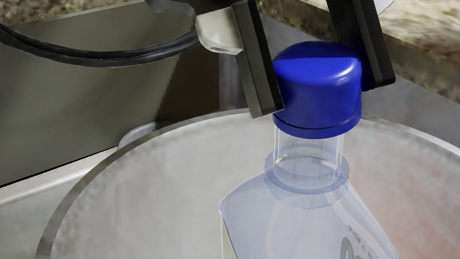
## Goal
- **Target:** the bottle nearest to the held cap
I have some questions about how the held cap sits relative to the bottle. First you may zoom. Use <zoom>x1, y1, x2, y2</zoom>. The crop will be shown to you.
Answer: <zoom>250, 40, 390, 180</zoom>
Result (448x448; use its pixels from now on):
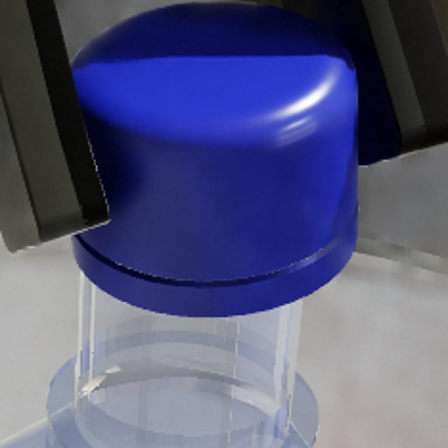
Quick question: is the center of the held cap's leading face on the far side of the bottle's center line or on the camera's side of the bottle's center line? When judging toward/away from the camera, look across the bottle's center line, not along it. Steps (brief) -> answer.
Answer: Bottom at (212, 232), bottle at (191, 258)
Gap along the axis ≈ 2.7 mm
Pushed straight on, it lands at (211, 253)
Its miss has a component of 6.9 px away from the camera
Scale that way ≈ 4.5 px/mm
Offset = 6.9 / 4.5 = 1.5 mm
So: Far side
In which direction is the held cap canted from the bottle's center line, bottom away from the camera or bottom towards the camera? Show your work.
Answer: If it were straight, the held cap would be seen about 61° from end-on
It's seen about 56° from end-on
Its back end leans 61 - 56 = 5° towards the camera, so its bottom points away from the camera
So: Away
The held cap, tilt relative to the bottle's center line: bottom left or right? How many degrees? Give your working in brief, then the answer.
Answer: Bottom at (212, 232)
20 mm back along its center line: (206, 74)
If it were straight, that would be at (224, 66)
The difference has a component of 17.0 px left
At about 9.59 px/mm, that's 17.0 / 9.59 = 1.8 mm
Its back end leans asin(1.8 / 20) = 5° that way, so its bottom points right
So: Right, 5 degrees
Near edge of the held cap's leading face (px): (208, 318)
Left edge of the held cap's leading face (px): (71, 233)
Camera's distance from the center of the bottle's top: 19.7 cm
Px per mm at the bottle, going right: 9.0
